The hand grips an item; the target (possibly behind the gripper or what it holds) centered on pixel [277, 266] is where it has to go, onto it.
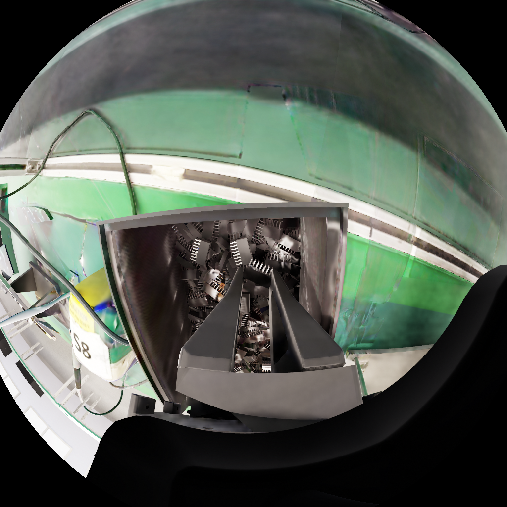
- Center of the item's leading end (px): (259, 271)
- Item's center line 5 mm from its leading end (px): (259, 274)
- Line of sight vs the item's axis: 21.3°
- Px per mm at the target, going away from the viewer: 1.2
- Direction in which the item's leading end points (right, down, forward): [0.09, -0.27, 0.96]
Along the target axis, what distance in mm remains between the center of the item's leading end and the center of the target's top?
Unclear at this size: probably 13 to 30 mm. A closer look would settle it.
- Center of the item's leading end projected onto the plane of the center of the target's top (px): (261, 263)
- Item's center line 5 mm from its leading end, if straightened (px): (259, 274)
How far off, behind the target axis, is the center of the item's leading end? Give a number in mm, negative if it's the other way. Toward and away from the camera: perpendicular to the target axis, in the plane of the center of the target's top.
-1.9
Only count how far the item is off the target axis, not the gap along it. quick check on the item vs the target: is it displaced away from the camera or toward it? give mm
toward the camera, 1.9 mm
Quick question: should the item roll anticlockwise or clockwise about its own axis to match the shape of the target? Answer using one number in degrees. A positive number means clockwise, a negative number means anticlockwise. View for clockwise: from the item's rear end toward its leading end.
-18.9
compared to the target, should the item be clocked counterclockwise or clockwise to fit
counterclockwise
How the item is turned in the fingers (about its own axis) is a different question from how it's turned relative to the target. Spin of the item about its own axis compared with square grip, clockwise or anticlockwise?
Clockwise
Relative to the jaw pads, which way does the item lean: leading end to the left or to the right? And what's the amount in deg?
Unclear from this view: somewhere between 19.0° left and 15.0° right. I'd look again from closer, or from another side.
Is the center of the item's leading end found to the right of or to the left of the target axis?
Left
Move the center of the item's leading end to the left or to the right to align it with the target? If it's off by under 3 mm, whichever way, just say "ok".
Right
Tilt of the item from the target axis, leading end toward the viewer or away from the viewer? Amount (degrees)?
Hard to tell from this view: probably between 26.0° toward and 3.0° away. I'd look again from closer, or from another side.
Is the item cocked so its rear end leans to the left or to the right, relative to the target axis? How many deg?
Unclear from this view: probably between 13.0° left and 16.0° right. I'd look again from closer, or from another side.
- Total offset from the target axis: 13.3 mm
